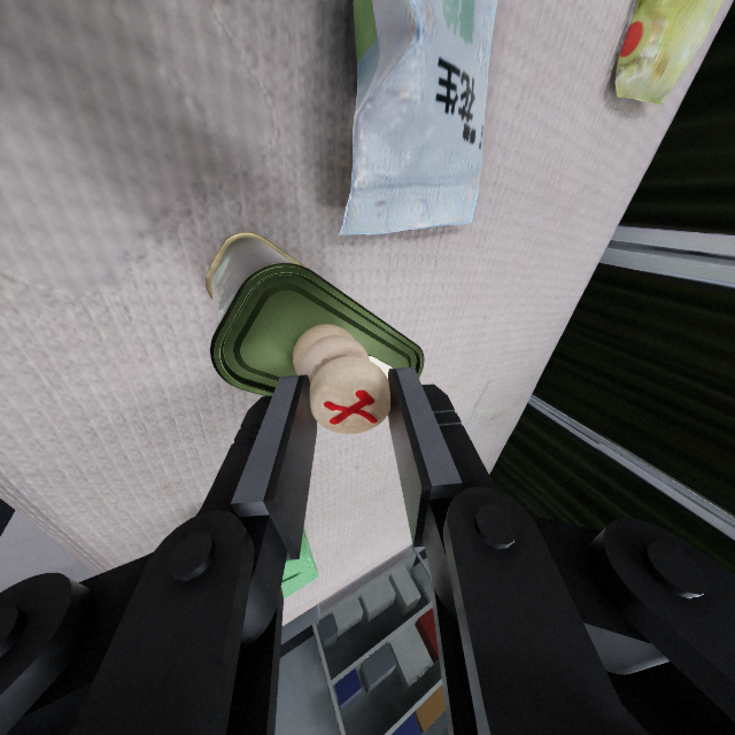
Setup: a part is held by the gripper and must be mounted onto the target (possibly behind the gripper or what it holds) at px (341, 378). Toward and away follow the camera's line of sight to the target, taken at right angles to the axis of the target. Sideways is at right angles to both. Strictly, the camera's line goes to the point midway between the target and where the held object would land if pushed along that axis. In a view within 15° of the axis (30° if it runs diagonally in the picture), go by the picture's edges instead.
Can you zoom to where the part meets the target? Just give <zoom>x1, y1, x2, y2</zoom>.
<zoom>260, 310, 420, 470</zoom>
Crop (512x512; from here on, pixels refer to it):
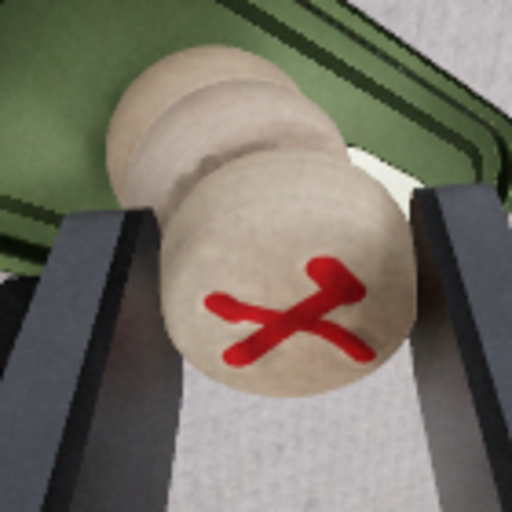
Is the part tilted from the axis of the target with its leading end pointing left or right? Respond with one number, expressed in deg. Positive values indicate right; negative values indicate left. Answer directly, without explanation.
+21
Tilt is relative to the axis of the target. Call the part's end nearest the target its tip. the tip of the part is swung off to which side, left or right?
right
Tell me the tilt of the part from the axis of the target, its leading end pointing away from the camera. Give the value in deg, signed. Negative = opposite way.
+12
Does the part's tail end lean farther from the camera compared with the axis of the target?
no
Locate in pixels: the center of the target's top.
(261, 218)
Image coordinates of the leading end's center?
(289, 244)
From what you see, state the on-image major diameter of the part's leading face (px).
238
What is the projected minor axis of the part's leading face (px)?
188
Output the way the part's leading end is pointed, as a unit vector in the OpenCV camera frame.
[-0.07, -0.56, 0.83]
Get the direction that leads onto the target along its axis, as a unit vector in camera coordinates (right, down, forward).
[-0.48, -0.50, 0.73]
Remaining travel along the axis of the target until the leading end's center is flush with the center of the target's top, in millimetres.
6 mm
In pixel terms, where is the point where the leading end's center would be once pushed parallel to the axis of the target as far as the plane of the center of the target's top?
(267, 214)
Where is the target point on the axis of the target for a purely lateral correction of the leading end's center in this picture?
(284, 247)
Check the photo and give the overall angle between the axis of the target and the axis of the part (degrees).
24
